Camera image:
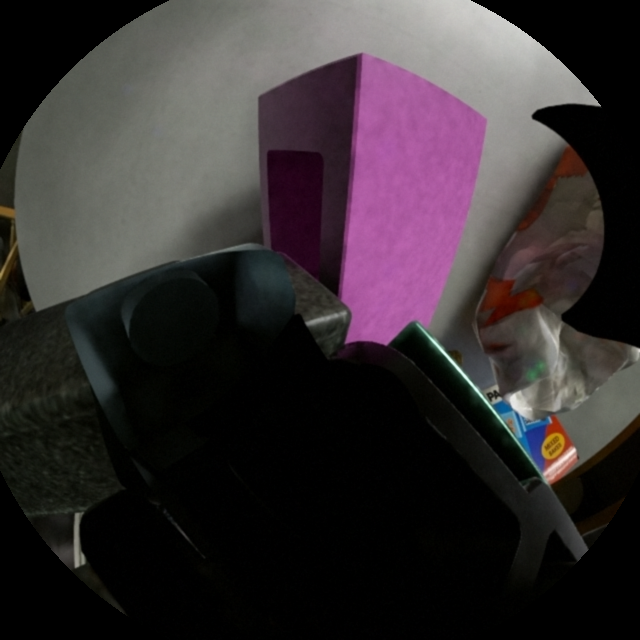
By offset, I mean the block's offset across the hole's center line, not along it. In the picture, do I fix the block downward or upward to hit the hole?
Fix it upward in the picture.
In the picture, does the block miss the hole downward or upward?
It misses downward in the picture.
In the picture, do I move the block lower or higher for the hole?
Move it higher in the picture.
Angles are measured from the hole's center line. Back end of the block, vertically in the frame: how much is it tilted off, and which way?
4.6°, up
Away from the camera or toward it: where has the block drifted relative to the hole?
Away from it
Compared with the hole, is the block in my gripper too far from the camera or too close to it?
It's too far from the camera.
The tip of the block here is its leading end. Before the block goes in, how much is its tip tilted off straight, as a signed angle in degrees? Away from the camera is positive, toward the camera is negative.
+6.3°
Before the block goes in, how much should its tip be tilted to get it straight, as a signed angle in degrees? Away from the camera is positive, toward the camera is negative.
-6.3°
